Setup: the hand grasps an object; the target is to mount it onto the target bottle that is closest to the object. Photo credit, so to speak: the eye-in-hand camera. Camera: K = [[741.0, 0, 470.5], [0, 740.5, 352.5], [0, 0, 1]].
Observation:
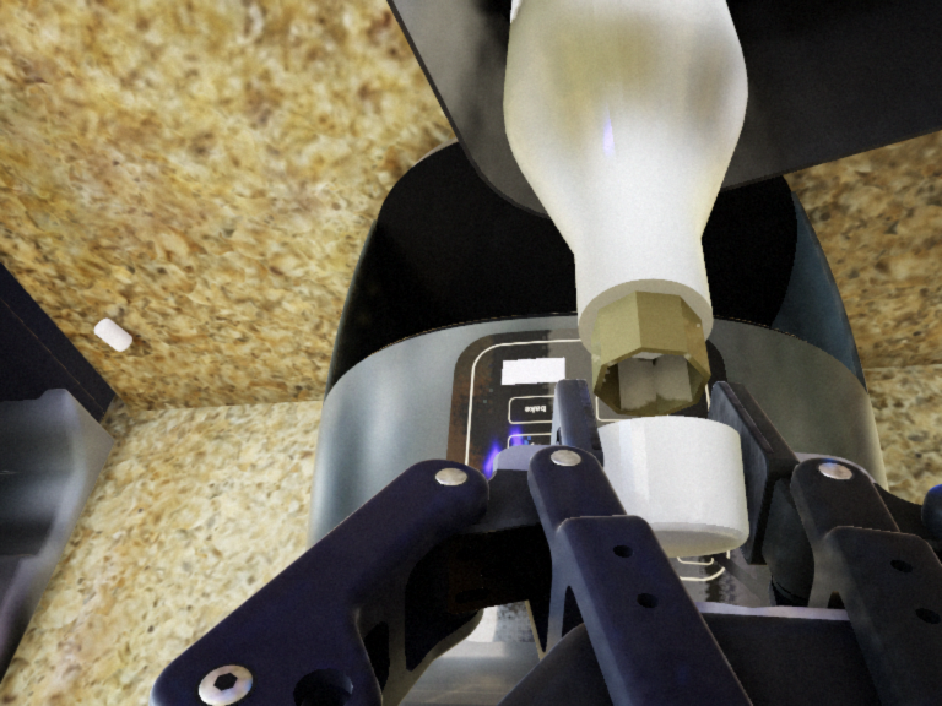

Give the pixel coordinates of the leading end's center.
(658, 443)
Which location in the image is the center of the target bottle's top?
(651, 384)
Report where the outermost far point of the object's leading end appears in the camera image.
(661, 466)
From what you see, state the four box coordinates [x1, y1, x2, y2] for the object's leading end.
[581, 416, 739, 466]
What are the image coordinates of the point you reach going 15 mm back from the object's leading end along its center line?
(664, 518)
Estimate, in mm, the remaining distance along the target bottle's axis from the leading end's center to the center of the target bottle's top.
17.5 mm
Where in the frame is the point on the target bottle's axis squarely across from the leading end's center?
(658, 451)
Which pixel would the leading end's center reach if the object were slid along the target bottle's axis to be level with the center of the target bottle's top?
(651, 376)
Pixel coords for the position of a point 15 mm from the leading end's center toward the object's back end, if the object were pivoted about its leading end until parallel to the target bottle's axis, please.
(665, 510)
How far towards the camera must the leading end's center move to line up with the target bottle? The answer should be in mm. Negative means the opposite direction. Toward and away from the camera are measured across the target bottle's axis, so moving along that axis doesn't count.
-2.7
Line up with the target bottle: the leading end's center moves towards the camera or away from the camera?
Away
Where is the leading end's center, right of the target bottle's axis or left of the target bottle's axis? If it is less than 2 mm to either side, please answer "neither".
neither
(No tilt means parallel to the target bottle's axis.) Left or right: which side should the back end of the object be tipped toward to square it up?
Right
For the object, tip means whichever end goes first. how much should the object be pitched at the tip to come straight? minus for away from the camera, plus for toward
-15.4°
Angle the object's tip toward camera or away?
away
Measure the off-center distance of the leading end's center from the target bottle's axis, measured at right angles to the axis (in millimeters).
2.7 mm
